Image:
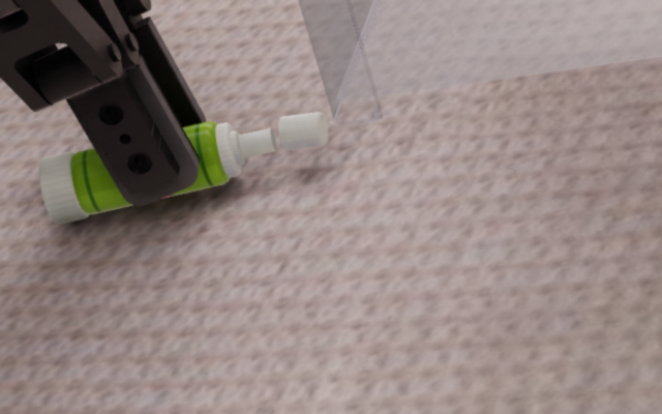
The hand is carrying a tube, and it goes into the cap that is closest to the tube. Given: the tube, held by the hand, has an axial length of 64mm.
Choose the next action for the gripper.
Tilt the tube's rear end 5.8 degrees up in the image and 8.9 degrees farther from the camera, pivoting on its leading end. Move the tube 1.3 mm up in the image and 2.2 mm farther from the camera. Then slide it straight in.
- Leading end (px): (273, 139)
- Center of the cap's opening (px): (284, 133)
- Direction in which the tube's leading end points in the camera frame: [0.96, -0.22, -0.15]
